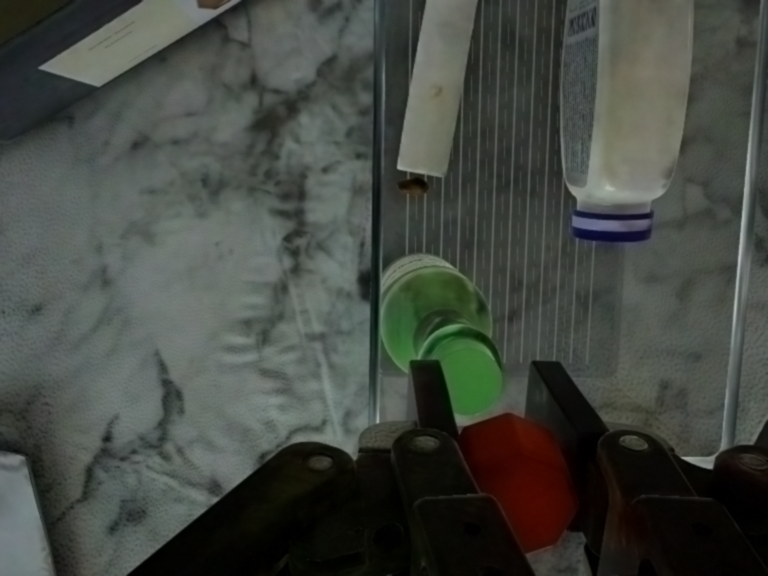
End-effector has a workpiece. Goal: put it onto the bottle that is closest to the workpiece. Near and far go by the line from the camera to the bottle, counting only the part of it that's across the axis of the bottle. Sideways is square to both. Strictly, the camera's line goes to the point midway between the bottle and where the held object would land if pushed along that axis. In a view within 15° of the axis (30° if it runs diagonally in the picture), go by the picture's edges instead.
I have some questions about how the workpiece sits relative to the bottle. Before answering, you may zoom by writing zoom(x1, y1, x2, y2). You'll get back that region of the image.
zoom(280, 216, 640, 576)
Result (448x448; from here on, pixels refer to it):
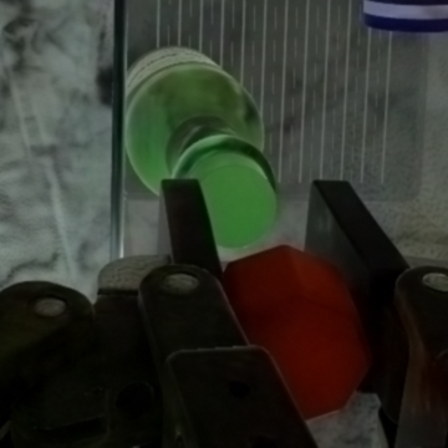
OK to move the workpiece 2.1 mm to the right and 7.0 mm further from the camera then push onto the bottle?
No. Tilt the workpiece's tail end 5° to the right and 9° nearer to the camera, pivoting on its leading end. Then make that move, and guide it straight on.
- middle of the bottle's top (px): (233, 207)
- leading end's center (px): (278, 312)
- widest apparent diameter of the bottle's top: 87 px
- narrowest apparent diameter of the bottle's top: 83 px
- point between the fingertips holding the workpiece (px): (250, 226)
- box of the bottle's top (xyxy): [191, 164, 276, 249]
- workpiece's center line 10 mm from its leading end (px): (290, 349)
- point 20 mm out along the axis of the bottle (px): (247, 231)
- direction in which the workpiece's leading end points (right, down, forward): [-0.03, -0.33, 0.94]
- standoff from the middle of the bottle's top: 78.4 mm
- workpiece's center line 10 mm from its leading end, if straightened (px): (291, 338)
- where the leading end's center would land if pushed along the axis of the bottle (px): (213, 187)
